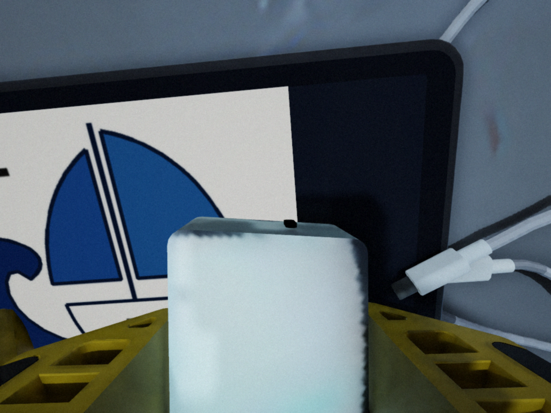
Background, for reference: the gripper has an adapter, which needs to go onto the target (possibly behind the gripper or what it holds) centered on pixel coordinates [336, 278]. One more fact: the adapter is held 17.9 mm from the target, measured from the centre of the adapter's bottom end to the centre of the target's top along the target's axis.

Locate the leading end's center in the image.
x=268, y=298

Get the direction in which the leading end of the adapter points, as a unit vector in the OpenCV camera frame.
[-0.07, -0.10, 0.99]

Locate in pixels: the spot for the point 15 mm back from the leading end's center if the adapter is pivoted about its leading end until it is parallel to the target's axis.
x=266, y=329

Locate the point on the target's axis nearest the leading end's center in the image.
x=346, y=306

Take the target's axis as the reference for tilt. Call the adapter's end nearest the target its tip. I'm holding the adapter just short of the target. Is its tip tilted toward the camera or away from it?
Away from the camera.

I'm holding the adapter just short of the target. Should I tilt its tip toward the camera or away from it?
Toward the camera.

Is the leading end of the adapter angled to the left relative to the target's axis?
yes

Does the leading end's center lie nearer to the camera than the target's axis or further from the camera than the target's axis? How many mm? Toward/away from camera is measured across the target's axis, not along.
7.2 mm nearer

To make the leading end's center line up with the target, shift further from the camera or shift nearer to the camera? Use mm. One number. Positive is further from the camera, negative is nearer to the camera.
7.2

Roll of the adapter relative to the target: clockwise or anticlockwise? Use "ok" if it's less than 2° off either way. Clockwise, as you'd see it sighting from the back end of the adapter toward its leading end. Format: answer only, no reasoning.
clockwise
